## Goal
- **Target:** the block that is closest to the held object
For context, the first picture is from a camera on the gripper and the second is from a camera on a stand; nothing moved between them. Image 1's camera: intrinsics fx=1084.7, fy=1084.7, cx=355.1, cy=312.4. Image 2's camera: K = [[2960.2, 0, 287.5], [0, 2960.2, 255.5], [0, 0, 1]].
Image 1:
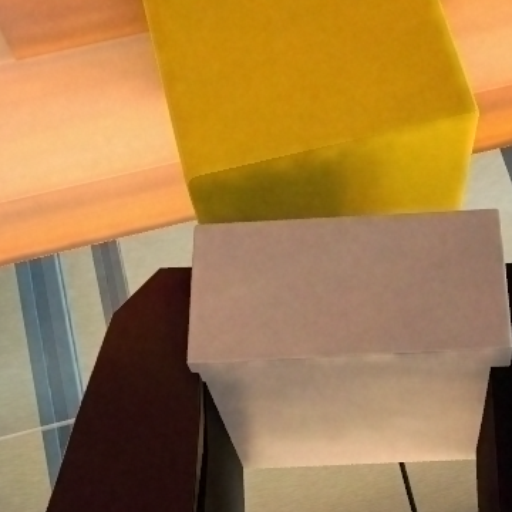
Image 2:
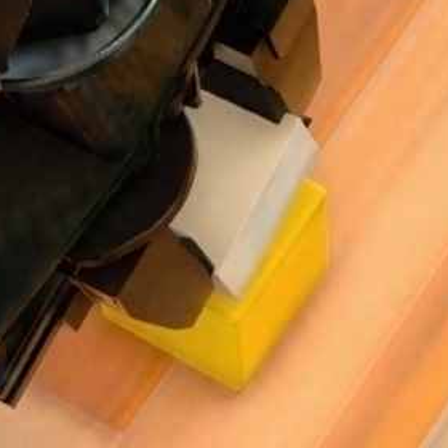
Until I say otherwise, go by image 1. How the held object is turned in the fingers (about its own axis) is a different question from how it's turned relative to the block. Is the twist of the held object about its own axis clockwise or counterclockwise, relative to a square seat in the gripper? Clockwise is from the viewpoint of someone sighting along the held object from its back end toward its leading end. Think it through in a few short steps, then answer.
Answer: Across its leading end, its midline runs from (220, 295) to (492, 281)
Square in the fingers, that would run from (220, 293) to (492, 283)
So it's rolled about 2° counterclockwise
=> Counterclockwise
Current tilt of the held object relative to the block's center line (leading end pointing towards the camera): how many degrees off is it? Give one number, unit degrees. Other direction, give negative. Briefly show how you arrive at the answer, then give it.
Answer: If it were straight, the held object would be seen about 68° from end-on
It's seen about 62° from end-on
Its back end leans 68 - 62 = 6° towards the camera, so its leading end points away from the camera
=> -6
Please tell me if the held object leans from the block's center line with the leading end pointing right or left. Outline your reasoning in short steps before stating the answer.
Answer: Leading end at (355, 288)
10 mm back along its center line: (358, 375)
If it were straight, that would be at (381, 375)
The difference has a component of 21.8 px left
At about 9.83 px/mm, that's 21.8 / 9.83 = 2.2 mm
Its back end leans asin(2.2 / 10) = 13° that way, so its leading end points right
=> Right
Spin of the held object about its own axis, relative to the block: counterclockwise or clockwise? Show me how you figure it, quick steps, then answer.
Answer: Across its leading end, its midline runs from (220, 295) to (492, 281)
Matched to the block, that would run from (219, 292) to (492, 284)
So it's rolled about 3° counterclockwise
=> Counterclockwise
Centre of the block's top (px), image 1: (338, 216)
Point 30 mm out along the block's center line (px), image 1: (415, 481)
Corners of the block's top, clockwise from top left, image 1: (183, 182), (484, 112), (459, 243), (220, 301)
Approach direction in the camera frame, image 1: [-0.26, -0.90, 0.36]
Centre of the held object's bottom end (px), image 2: (204, 191)
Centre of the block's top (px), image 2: (207, 214)
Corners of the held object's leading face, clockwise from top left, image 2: (170, 84), (320, 148), (239, 302), (89, 234)
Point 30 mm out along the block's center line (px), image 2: (198, 126)
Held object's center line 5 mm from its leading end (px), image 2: (196, 182)
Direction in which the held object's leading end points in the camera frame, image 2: [0.23, 0.30, 0.93]
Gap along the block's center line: 8.6 mm
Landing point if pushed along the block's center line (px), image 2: (207, 216)
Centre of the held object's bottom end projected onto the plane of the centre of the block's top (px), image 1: (335, 217)
